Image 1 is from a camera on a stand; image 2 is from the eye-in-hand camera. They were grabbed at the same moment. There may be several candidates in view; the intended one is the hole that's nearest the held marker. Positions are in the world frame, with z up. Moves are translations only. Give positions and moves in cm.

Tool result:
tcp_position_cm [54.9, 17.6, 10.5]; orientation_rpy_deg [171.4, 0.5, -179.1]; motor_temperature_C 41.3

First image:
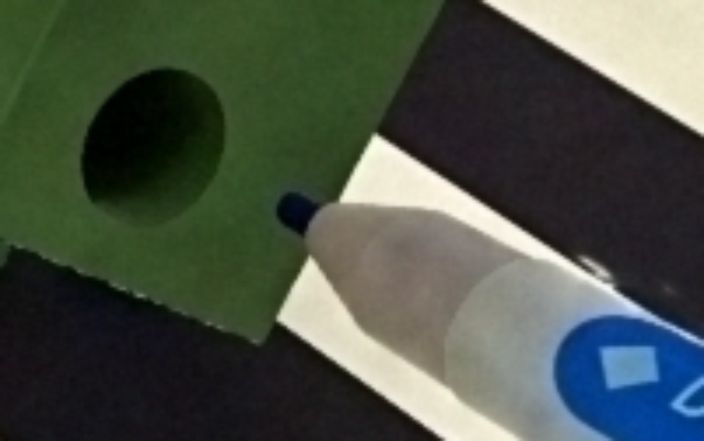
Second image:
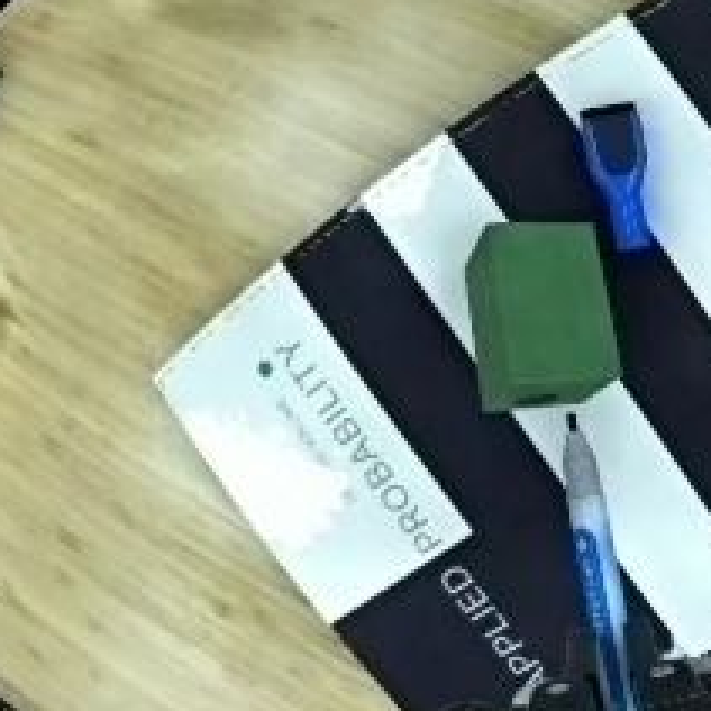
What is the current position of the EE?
[54.9, 17.6, 10.5]
